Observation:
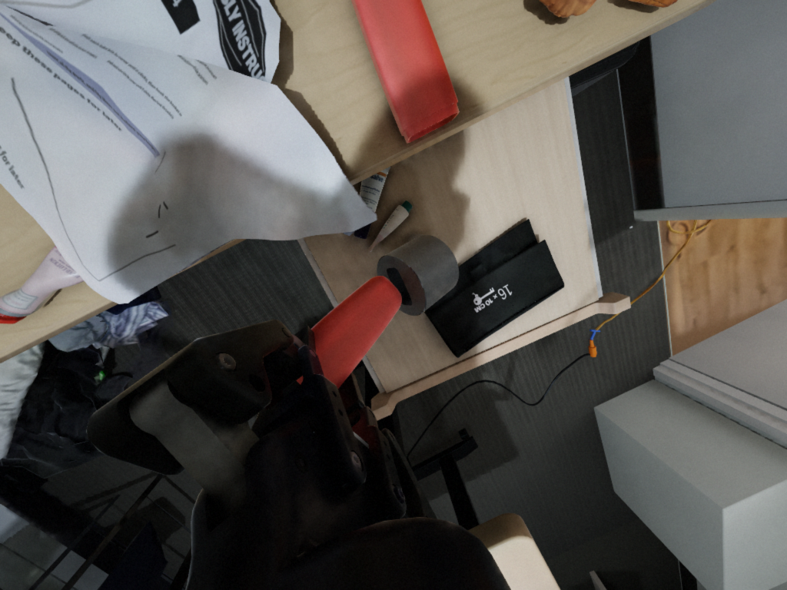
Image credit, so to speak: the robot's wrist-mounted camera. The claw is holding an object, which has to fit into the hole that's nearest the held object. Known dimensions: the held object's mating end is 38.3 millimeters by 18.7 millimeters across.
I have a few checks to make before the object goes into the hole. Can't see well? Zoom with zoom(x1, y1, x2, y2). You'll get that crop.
zoom(220, 170, 460, 410)
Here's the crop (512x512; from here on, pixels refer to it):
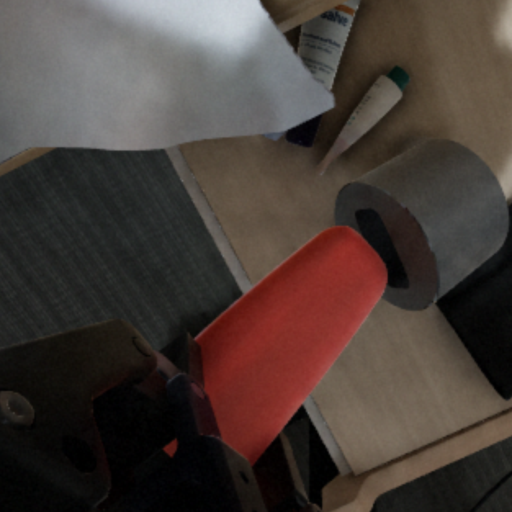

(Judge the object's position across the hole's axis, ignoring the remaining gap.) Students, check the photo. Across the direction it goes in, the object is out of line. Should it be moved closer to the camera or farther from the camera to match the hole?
Farther

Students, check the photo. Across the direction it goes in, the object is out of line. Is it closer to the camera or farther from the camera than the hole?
Closer

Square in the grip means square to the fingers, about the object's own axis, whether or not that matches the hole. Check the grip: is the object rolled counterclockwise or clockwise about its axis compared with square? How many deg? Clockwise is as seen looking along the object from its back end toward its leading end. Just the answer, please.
Counterclockwise, 15°

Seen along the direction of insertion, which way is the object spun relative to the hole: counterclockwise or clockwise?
It's spun counterclockwise.

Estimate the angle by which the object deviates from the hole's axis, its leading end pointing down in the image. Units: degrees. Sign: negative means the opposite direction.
-12
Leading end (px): (364, 246)
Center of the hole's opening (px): (382, 249)
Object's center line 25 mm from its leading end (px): (328, 286)
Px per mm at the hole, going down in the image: 2.3
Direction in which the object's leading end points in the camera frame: [0.58, -0.65, 0.49]
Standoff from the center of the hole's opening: 7.6 mm
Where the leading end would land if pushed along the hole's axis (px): (377, 238)
